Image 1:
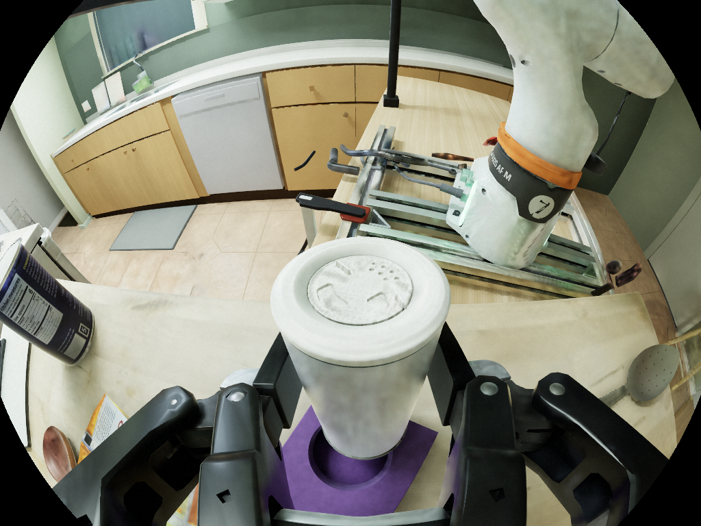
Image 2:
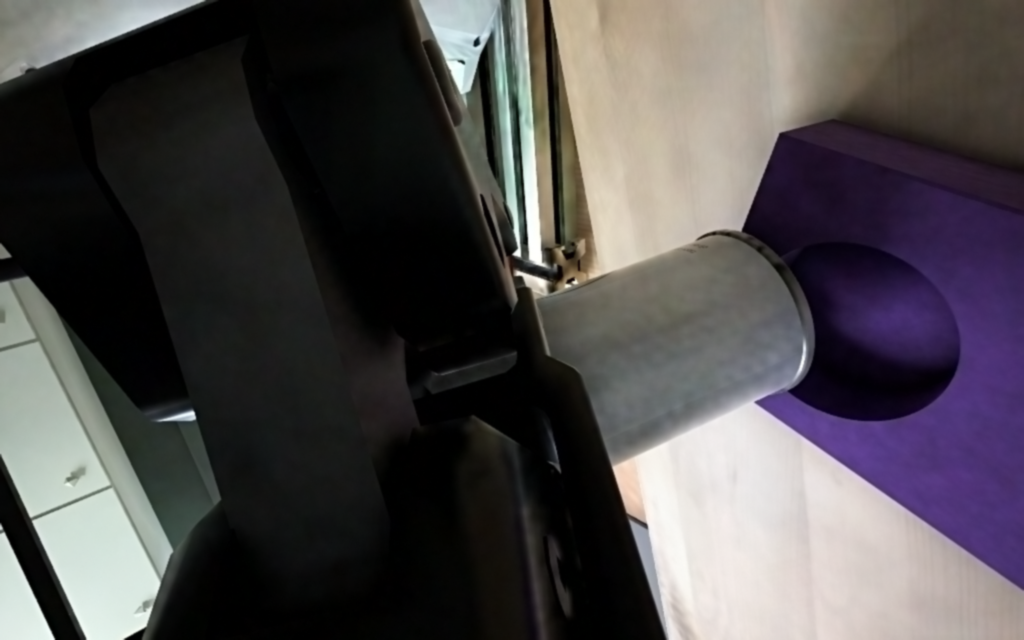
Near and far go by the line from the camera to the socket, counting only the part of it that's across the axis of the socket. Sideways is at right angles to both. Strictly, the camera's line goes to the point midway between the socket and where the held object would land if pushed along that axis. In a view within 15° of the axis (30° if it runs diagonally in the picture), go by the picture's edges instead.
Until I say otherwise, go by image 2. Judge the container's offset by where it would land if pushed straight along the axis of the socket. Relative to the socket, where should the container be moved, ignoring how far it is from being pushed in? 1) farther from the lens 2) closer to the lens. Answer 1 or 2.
2
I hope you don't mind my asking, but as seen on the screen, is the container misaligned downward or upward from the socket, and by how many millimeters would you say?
Upward, 19.6 mm
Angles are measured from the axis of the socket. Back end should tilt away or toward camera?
toward
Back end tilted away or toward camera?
away
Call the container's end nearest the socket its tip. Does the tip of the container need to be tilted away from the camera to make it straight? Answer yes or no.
yes
